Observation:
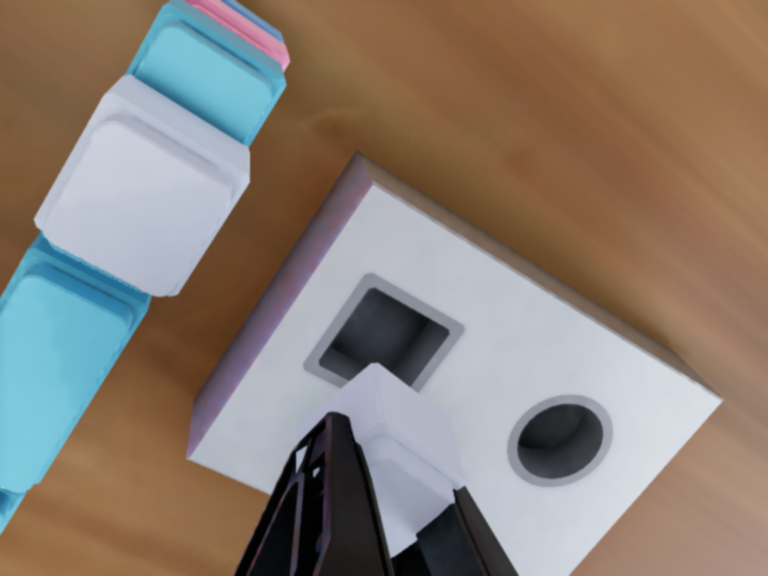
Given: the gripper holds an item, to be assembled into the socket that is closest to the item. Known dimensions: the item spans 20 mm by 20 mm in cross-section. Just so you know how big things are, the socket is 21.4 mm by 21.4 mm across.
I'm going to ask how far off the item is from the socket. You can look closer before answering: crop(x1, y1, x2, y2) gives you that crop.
crop(200, 90, 570, 460)
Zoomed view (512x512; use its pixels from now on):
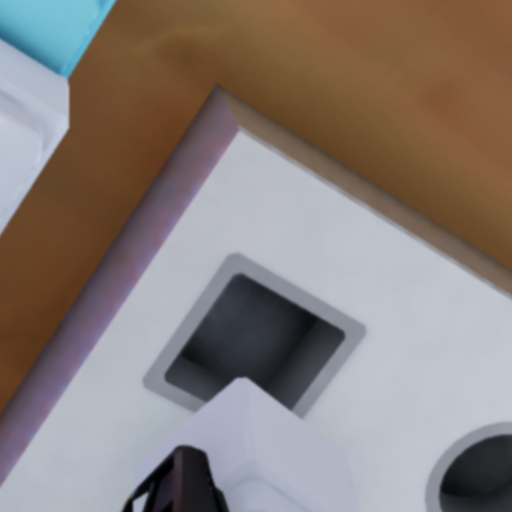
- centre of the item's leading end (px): [241, 461]
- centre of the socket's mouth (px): [255, 356]
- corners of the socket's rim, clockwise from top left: [236, 270], [348, 333], [272, 436], [160, 379]
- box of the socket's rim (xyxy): [160, 270, 348, 436]
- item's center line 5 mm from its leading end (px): [244, 488]
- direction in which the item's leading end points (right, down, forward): [-0.08, -0.52, 0.85]
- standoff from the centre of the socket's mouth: 32 mm
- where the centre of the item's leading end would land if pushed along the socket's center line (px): [211, 346]
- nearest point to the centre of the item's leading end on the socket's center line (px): [293, 472]

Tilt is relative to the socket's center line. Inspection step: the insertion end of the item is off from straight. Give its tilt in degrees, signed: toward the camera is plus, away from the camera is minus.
7°

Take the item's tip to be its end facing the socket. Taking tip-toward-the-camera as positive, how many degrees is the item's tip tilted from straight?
7 degrees

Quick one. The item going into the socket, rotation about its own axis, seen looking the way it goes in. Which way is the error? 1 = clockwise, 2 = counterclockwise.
1

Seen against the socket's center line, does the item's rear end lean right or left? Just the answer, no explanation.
left

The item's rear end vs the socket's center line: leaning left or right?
left

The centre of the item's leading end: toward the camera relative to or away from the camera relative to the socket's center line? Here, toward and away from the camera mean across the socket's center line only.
toward

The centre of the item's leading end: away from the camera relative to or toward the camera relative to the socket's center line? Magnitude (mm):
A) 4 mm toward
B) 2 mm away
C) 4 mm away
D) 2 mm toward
A
